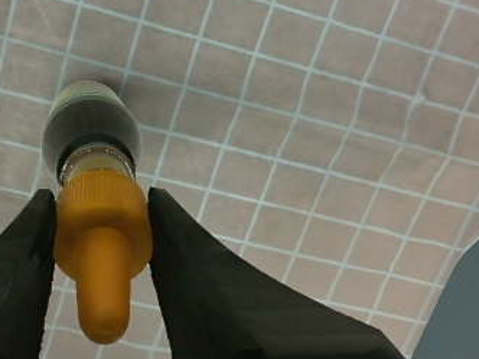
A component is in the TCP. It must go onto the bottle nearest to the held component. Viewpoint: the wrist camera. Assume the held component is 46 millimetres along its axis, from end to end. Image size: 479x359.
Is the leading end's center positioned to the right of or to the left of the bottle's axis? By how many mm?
0 mm
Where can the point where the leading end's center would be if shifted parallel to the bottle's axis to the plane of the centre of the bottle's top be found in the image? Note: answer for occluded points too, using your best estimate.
[100, 202]
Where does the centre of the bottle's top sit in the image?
[100, 201]
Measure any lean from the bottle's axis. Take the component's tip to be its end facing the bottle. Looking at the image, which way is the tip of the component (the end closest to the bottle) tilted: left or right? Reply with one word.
right
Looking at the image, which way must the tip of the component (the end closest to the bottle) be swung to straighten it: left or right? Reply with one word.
left
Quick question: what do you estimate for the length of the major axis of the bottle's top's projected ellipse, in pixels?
71 px
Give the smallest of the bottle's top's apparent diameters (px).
65 px
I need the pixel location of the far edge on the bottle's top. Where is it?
[105, 234]
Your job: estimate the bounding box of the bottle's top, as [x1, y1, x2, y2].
[65, 168, 136, 234]
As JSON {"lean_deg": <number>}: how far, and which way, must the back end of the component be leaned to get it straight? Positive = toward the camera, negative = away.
{"lean_deg": 8}
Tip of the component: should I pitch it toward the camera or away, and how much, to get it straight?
Away, 8°
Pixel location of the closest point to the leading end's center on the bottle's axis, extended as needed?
[101, 208]
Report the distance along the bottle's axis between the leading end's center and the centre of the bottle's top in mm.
5 mm
